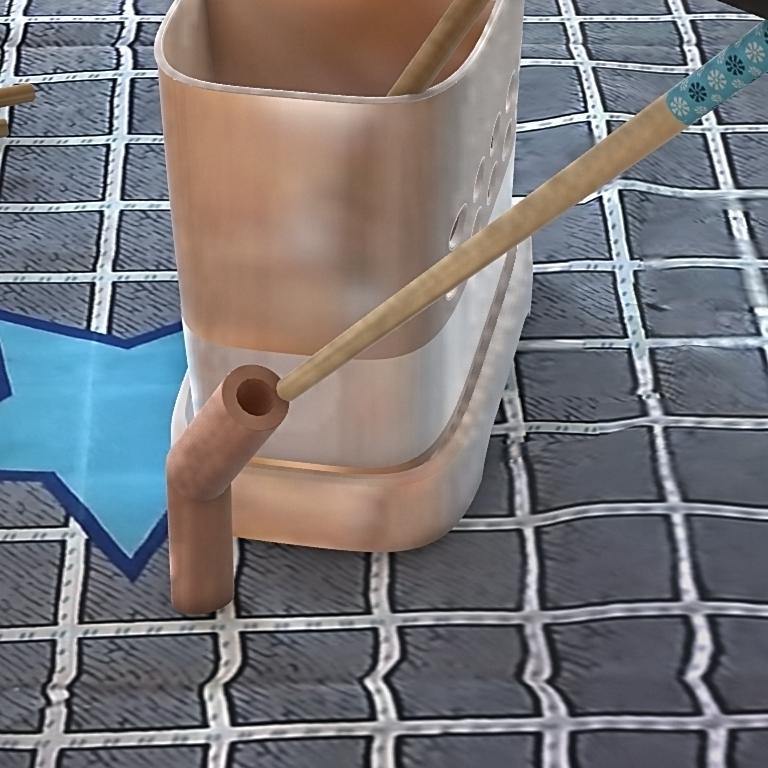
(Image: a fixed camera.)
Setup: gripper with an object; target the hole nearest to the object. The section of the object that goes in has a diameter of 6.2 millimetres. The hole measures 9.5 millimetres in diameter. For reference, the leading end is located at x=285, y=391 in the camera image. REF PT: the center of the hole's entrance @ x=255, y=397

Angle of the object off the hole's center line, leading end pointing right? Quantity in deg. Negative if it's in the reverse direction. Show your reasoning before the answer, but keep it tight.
Leading end at x=285, y=391
50 mm back along its center line: x=393, y=313
If it were straight, that would be at x=356, y=304
The difference has a component of 39.3 px right
At about 4.29 px/mm, that's 39.3 / 4.29 = 9.2 mm
Its tail end leans asin(9.2 / 50) = 11° that way, so its leading end points left
Answer: -11
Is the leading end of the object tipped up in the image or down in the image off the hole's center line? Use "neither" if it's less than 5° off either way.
neither
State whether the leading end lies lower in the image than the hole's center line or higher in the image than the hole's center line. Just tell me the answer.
Higher
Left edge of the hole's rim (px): x=236, y=394
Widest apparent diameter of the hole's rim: 41 px
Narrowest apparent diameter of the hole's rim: 35 px
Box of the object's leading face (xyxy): [274, 379, 295, 402]
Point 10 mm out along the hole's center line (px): x=269, y=380
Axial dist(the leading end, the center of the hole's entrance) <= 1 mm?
Yes
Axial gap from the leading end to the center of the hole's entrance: 0.9 mm
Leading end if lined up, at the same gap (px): x=257, y=395
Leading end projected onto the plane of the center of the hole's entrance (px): x=283, y=392
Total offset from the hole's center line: 7.3 mm
